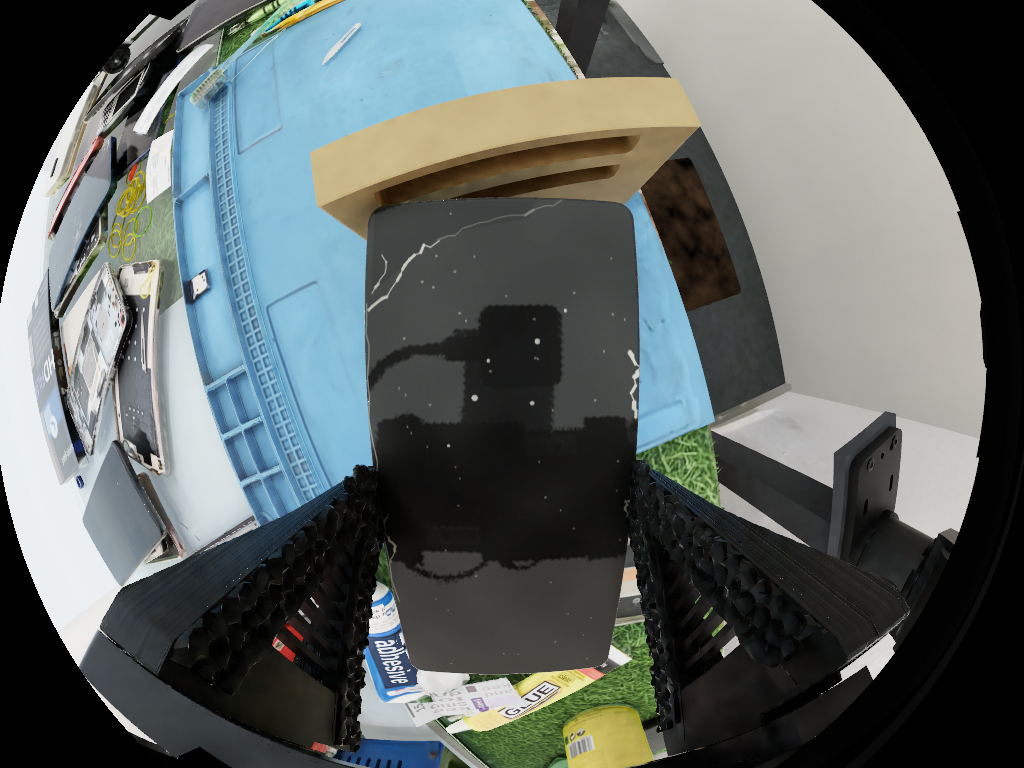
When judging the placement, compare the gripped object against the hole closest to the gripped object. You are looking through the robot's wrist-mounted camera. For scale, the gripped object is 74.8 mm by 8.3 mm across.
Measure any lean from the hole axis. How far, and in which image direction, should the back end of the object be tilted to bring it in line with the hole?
14° to the right

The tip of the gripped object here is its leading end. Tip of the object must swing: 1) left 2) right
1

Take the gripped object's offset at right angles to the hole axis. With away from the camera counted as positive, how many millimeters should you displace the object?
-1.3 mm

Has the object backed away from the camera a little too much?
Yes

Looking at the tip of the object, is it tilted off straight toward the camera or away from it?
Away

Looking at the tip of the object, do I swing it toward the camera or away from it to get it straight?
Toward
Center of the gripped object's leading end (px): [500, 201]
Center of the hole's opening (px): [511, 162]
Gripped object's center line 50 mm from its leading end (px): [502, 380]
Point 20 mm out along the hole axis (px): [531, 224]
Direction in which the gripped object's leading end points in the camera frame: [-0.01, -1.00, -0.10]
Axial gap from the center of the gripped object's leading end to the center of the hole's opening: 10.4 mm
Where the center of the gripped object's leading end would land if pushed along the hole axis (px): [491, 170]
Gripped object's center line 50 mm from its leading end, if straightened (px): [549, 373]
